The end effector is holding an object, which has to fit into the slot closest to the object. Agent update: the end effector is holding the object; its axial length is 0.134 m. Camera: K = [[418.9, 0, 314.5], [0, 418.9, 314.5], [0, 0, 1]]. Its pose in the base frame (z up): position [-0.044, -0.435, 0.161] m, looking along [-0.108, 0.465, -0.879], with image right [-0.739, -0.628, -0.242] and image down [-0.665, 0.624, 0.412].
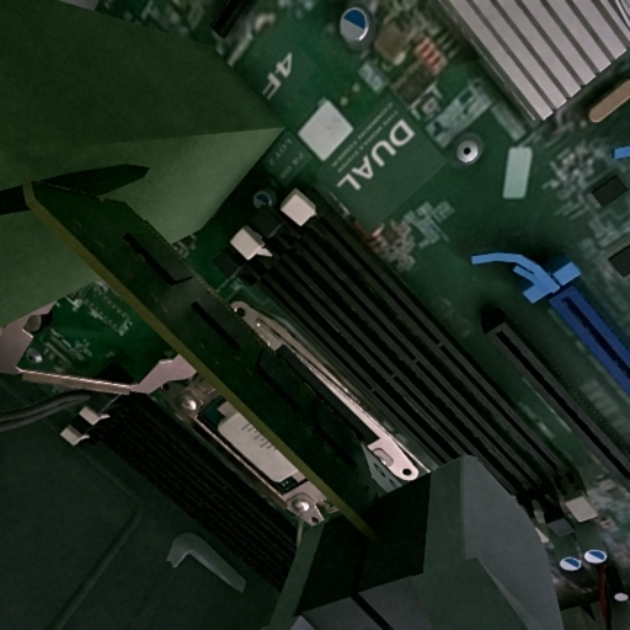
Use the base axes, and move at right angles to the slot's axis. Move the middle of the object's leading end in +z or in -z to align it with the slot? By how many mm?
-z, 2.0 mm
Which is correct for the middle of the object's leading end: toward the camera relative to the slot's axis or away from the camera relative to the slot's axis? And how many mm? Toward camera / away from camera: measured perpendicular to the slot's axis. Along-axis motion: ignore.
Toward, 2.5 mm
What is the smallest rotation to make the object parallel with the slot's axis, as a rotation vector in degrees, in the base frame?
[0, 0, 1]
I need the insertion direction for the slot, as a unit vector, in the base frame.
[1.00, -0.07, 0.00]
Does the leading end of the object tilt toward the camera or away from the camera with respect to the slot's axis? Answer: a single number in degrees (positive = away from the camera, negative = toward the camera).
-1
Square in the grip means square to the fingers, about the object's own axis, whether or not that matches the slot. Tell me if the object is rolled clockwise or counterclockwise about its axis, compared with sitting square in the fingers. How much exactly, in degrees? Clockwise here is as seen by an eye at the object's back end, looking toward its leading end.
Clockwise, 24 deg
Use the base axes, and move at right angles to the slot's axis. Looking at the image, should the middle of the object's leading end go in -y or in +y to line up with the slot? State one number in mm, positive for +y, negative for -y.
1.5
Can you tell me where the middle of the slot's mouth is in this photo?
x=74, y=187
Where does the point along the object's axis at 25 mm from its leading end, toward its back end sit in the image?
x=208, y=322
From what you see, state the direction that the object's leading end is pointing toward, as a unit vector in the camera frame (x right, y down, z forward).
[-0.67, -0.72, -0.16]
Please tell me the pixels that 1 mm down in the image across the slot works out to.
7.0
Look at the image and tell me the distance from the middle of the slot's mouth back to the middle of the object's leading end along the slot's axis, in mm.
2.4 mm
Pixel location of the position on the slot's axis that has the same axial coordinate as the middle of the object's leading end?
x=87, y=199
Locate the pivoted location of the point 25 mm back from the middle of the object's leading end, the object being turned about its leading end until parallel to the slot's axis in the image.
x=211, y=320
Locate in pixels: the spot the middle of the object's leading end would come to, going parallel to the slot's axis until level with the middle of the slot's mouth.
x=68, y=181
